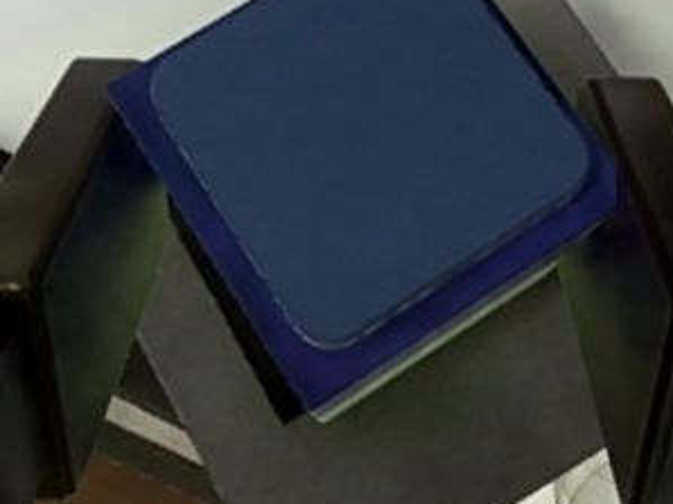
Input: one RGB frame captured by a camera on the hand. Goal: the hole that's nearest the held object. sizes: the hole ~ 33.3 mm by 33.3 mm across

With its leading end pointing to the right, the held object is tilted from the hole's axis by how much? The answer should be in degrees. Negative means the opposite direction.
0

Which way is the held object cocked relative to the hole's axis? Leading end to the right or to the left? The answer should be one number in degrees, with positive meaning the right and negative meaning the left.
0

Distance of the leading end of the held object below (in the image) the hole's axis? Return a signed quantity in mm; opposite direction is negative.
1

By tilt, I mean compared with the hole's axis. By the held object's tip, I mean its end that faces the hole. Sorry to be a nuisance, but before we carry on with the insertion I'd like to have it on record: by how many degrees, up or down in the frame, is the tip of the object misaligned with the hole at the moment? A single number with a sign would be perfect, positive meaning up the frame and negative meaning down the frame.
+3°

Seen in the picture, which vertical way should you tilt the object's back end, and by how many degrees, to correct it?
Up, 3°

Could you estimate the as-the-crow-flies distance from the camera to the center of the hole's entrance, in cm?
12.1 cm

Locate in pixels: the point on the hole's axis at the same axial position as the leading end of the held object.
(334, 229)

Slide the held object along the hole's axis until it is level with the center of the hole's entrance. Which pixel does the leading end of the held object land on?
(361, 237)

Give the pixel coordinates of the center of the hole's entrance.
(335, 233)

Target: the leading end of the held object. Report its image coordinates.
(362, 234)

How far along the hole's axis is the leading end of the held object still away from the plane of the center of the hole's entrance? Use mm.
Unclear from nearly end-on: about 0 to 10 mm. A side view would help.

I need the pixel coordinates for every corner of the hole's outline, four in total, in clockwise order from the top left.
(148, 184), (383, 59), (525, 282), (280, 426)

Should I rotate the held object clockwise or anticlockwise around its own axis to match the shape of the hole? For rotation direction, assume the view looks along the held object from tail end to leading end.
Clockwise

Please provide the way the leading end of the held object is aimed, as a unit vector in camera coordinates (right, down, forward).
[-0.01, 0.25, 0.97]

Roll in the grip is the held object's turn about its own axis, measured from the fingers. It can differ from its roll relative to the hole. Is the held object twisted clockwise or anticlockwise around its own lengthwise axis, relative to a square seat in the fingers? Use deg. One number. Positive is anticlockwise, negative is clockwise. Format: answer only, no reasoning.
35

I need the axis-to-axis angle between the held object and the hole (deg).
3°
